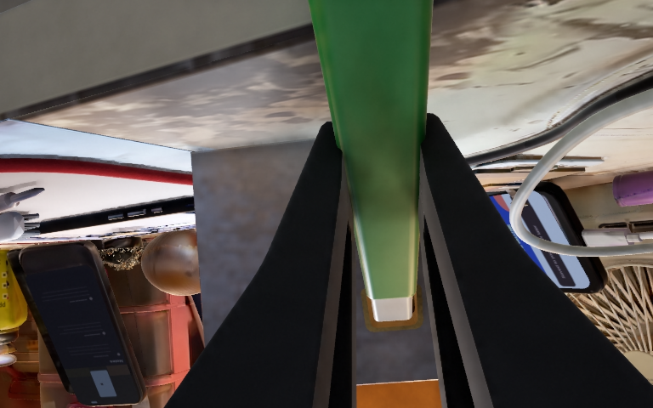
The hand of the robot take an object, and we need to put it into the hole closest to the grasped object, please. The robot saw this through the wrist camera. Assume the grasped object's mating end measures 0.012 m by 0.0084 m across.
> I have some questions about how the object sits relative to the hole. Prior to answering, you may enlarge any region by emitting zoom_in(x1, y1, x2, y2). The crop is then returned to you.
zoom_in(280, 178, 510, 408)
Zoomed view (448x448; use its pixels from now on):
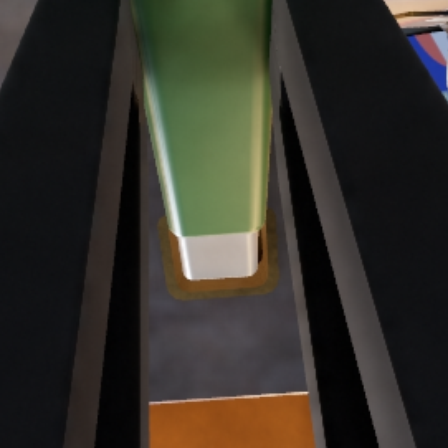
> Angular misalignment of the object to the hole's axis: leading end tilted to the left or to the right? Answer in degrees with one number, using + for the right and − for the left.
+1
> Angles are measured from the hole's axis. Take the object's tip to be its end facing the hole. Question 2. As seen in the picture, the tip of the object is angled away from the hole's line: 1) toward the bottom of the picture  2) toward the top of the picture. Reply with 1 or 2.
1
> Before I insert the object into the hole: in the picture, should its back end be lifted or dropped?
Dropped
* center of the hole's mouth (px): (219, 254)
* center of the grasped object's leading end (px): (218, 255)
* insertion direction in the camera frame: [0.12, 0.08, 0.99]
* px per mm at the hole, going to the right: 7.6
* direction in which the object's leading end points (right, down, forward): [0.12, 0.50, 0.86]
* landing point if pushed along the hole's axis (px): (219, 253)
